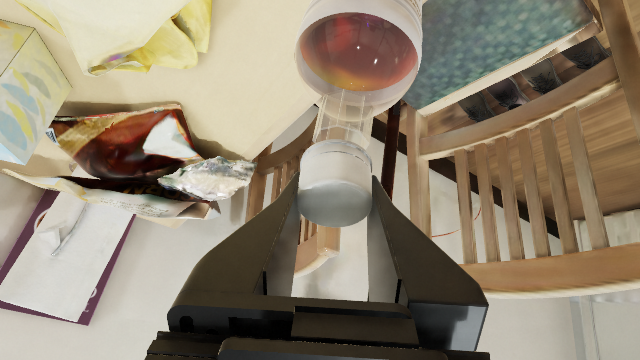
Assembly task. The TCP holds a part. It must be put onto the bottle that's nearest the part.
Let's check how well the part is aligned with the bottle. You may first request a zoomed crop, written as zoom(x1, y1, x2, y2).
zoom(270, 90, 430, 250)
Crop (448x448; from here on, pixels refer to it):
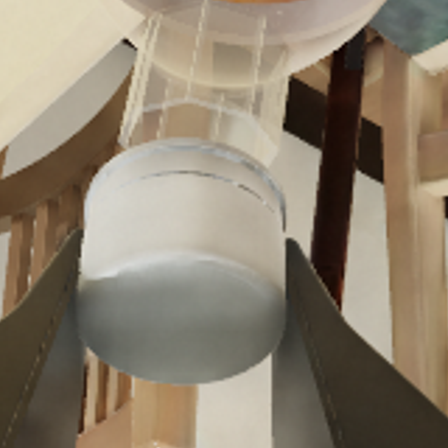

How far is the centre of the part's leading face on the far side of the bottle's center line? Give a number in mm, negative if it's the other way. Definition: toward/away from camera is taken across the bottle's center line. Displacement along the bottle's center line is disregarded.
3.2

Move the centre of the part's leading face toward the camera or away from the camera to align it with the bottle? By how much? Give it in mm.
Toward, 3.2 mm

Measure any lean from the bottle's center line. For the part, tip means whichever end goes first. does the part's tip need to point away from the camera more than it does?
no

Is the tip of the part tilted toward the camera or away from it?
away

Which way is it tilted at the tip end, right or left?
left

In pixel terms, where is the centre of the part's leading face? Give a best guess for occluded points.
x=185, y=211

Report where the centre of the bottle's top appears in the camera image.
x=197, y=147

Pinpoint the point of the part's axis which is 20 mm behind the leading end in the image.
x=181, y=309

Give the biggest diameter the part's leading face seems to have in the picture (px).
202 px

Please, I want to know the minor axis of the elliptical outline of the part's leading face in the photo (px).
141 px

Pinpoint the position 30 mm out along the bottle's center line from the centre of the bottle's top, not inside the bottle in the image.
x=167, y=316

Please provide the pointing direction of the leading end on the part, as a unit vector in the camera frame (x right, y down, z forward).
[0.05, -0.74, 0.67]

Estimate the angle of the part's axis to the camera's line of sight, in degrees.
46°

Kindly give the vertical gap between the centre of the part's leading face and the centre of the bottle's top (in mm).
10.3 mm

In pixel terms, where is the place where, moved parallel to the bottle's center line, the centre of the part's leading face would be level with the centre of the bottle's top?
x=195, y=157

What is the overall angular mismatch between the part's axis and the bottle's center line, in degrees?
16°
